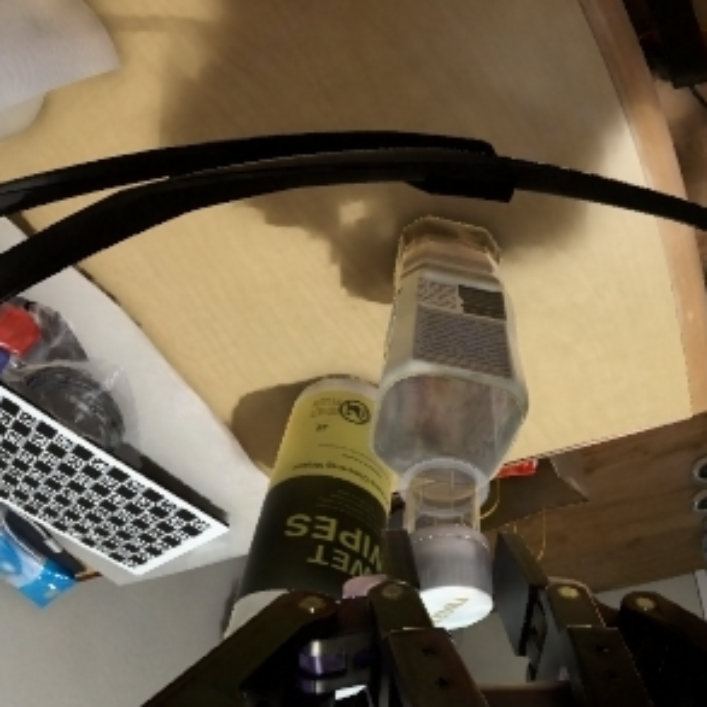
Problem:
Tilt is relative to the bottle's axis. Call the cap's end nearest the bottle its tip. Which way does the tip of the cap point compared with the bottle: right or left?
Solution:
Left
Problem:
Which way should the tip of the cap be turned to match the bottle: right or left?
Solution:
Right
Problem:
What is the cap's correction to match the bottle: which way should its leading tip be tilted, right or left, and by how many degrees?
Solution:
Right, 8 degrees
